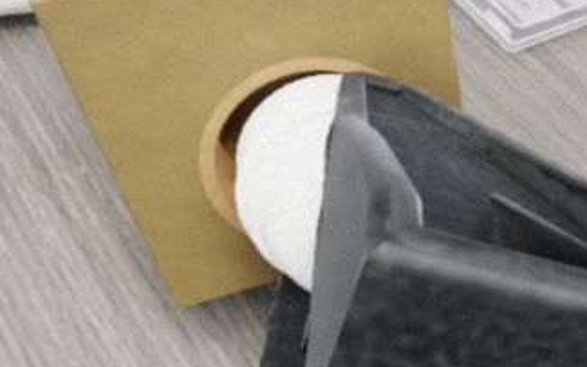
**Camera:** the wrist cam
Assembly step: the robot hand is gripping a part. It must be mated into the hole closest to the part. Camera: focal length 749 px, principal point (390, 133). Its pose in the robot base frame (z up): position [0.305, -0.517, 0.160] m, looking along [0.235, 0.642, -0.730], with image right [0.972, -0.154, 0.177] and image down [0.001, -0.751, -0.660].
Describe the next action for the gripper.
Shift the part 2.6 mm left. Then guide it straight in.

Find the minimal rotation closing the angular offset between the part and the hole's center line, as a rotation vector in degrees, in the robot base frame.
[0, 0, -1]

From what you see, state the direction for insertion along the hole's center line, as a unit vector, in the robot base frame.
[0.00, 0.95, -0.32]

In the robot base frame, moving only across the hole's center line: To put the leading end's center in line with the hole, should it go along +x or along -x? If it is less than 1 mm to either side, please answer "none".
-x

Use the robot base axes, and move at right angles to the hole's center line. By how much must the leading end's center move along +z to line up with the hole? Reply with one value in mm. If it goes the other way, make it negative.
-1.2

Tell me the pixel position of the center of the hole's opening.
(314, 159)

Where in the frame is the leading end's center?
(327, 154)

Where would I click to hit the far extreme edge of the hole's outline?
(332, 234)

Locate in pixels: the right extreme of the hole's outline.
(409, 136)

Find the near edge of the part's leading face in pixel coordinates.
(309, 75)

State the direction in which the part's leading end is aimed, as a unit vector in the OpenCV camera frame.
[-0.22, -0.49, 0.84]

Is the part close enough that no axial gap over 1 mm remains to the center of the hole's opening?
Yes

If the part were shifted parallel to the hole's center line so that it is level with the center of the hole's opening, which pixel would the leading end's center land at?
(327, 153)

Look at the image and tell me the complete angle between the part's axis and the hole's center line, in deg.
1
